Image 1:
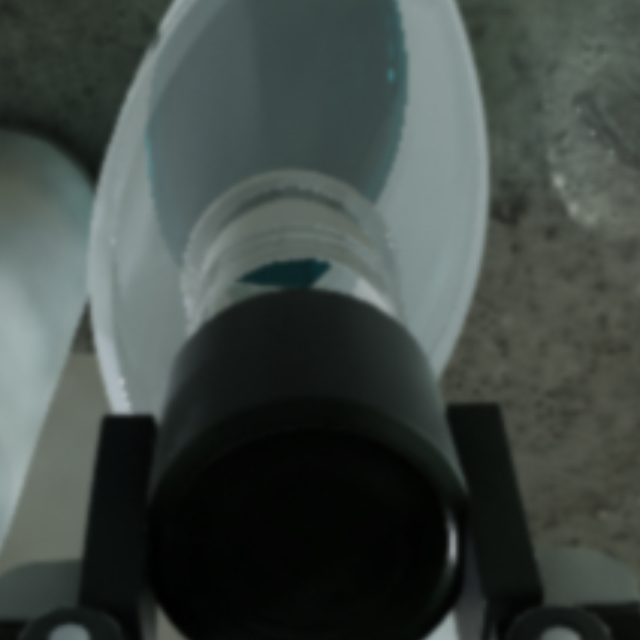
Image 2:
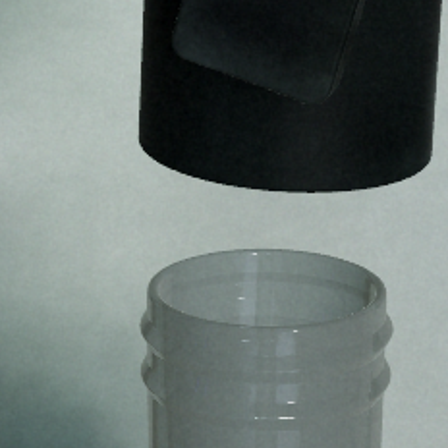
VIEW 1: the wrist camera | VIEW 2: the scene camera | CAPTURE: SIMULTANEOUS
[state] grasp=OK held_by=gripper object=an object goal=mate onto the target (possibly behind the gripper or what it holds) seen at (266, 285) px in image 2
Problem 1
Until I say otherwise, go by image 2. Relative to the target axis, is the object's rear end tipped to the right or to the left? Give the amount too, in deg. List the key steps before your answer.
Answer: Leading end at (284, 147)
10 mm back along its center line: (288, 78)
If it were straight, that would be at (285, 78)
The difference has a component of 3.1 px to the right
At about 7.23 px/mm, that's 3.1 / 7.23 = 0.4 mm
Its rear end leans asin(0.4 / 10) = 2° that way, so its leading end points to the left
So: Right, 2 deg
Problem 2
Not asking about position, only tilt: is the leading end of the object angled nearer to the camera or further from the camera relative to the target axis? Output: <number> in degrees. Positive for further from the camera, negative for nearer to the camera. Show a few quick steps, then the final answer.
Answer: If it were straight, the object would be seen about 74° from end-on
It's seen about 73° from end-on
Its rear end leans 74 - 73 = 1° nearer to the camera, so its leading end points further from the camera
So: 1
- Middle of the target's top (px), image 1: (299, 352)
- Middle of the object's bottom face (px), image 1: (300, 416)
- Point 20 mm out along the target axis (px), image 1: (304, 398)
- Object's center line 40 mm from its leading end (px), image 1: (309, 553)
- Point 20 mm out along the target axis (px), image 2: (268, 152)
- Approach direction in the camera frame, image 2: [0.01, 0.95, 0.31]
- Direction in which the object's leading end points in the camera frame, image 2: [-0.03, 0.94, 0.33]
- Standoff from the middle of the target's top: 21.0 mm
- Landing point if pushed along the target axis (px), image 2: (282, 288)
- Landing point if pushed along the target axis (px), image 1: (296, 366)
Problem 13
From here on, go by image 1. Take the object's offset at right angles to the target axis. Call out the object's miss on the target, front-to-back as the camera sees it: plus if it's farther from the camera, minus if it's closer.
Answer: +2.4 mm
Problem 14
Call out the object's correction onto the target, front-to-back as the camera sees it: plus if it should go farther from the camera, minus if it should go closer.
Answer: -2.4 mm
